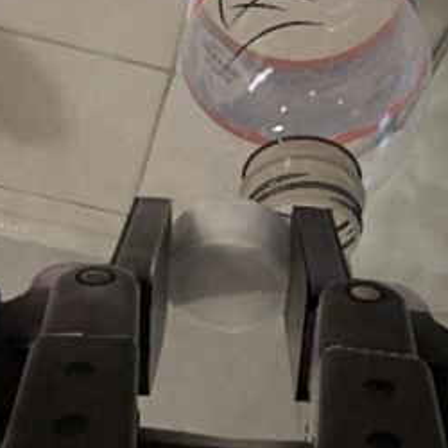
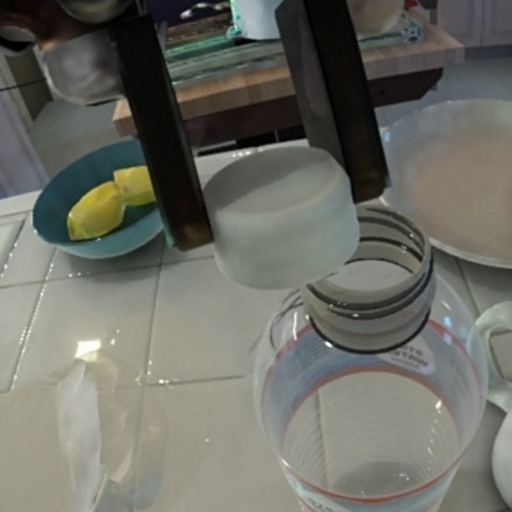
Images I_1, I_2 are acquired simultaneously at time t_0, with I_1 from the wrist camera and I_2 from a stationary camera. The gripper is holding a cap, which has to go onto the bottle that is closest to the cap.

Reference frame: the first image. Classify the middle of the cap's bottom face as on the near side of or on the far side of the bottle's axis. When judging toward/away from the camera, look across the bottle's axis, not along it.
Near side
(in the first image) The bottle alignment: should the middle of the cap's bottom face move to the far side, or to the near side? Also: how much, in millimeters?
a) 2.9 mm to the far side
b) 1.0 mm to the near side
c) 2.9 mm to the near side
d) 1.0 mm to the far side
a
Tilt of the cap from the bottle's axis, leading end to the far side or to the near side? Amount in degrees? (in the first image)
Far side, 8°
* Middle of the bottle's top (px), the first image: [301, 238]
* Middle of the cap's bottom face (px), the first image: [232, 245]
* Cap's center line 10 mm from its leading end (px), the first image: [229, 281]
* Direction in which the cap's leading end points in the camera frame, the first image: [0.08, -0.65, 0.76]
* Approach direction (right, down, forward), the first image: [0.08, -0.74, 0.66]
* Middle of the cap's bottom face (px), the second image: [287, 241]
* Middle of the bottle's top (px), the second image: [366, 244]
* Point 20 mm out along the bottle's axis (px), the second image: [361, 154]
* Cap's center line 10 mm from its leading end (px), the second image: [276, 193]
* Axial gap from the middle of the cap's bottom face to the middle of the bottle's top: 4.9 mm
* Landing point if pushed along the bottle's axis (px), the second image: [291, 260]
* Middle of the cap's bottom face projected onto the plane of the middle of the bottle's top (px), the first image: [233, 226]
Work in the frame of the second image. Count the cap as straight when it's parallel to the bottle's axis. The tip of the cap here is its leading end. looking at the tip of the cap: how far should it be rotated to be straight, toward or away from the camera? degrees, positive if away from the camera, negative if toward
+8°
